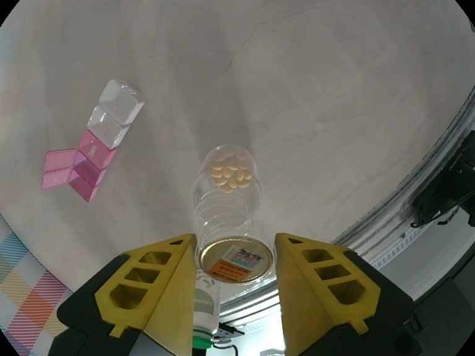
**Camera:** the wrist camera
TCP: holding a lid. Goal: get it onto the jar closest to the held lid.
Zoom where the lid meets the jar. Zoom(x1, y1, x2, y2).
zoom(160, 150, 310, 300)
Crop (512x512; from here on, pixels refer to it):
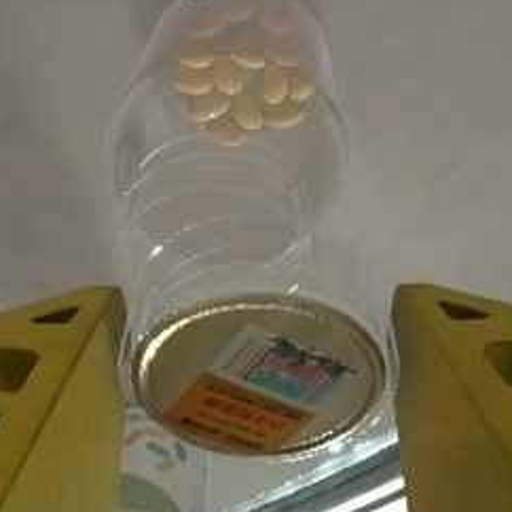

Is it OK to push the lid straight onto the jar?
Not yet. Move the lid 8 mm left and 2 mm towards the camera. Then slide it straight on.
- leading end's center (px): [259, 315]
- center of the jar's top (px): [213, 268]
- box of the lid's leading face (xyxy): [133, 212, 386, 394]
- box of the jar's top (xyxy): [111, 180, 316, 340]
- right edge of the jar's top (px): [316, 274]
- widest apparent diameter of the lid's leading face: 253 px
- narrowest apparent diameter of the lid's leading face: 182 px
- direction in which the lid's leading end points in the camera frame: [0.01, -0.41, 0.91]
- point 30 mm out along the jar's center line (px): [197, 413]
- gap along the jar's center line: 8 mm
